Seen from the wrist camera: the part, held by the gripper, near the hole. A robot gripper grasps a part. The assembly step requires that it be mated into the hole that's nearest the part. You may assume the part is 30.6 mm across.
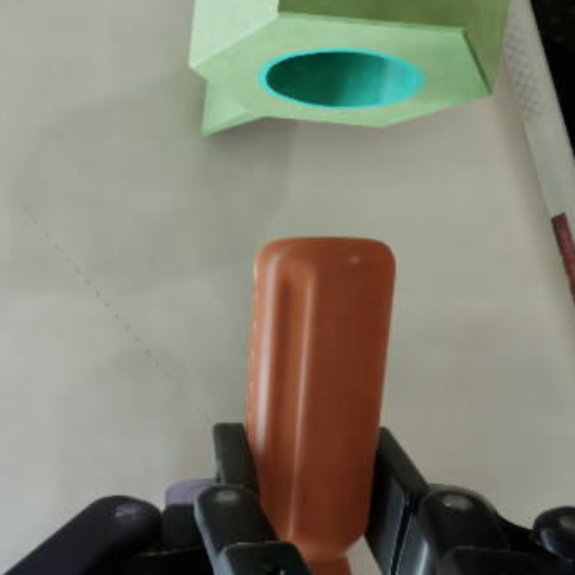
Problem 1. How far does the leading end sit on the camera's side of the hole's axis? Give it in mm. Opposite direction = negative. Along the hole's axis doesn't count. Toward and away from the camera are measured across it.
+5.0

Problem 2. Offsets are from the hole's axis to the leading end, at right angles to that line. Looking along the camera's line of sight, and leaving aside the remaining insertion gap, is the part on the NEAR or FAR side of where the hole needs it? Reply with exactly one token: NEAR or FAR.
NEAR

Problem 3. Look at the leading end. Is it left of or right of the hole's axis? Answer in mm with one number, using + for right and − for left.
+2.0

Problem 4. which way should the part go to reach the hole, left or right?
left

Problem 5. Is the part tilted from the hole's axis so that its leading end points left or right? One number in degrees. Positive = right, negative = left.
-4

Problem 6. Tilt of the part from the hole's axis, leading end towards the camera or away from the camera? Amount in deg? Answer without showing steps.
towards, 3 degrees

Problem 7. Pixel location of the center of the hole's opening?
(339, 82)

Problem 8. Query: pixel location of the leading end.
(325, 240)

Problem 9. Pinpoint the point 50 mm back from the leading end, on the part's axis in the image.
(307, 464)

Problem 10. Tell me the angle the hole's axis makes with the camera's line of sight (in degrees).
71 degrees

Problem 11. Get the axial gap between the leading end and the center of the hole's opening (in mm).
33.6 mm

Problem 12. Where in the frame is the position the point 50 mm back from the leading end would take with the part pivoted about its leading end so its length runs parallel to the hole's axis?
(292, 464)

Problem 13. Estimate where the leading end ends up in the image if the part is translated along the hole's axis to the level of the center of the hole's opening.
(349, 73)

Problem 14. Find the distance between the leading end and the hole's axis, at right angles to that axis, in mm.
5.4 mm
